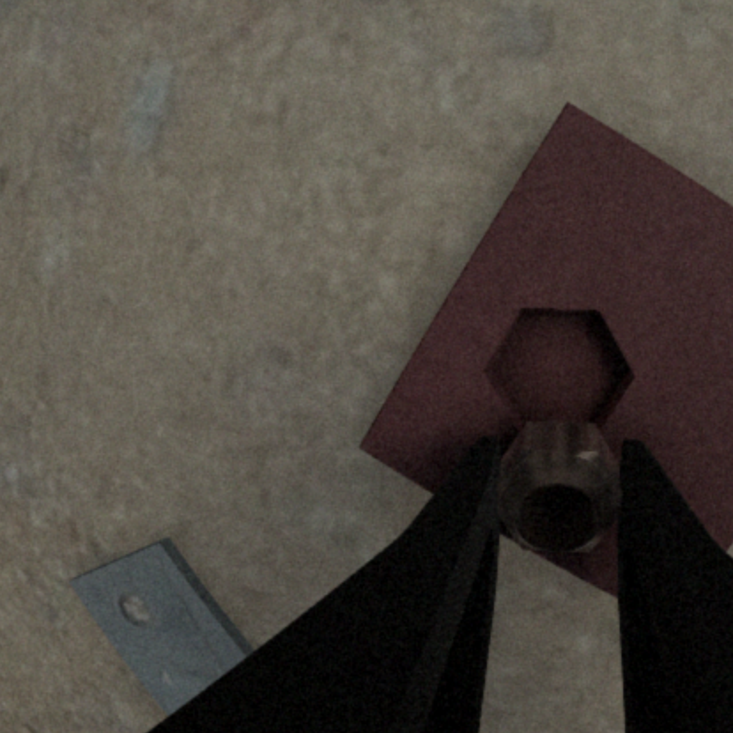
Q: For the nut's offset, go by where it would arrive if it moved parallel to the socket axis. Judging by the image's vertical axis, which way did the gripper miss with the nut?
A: Down

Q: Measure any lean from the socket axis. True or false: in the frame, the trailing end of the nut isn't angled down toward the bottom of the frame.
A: False
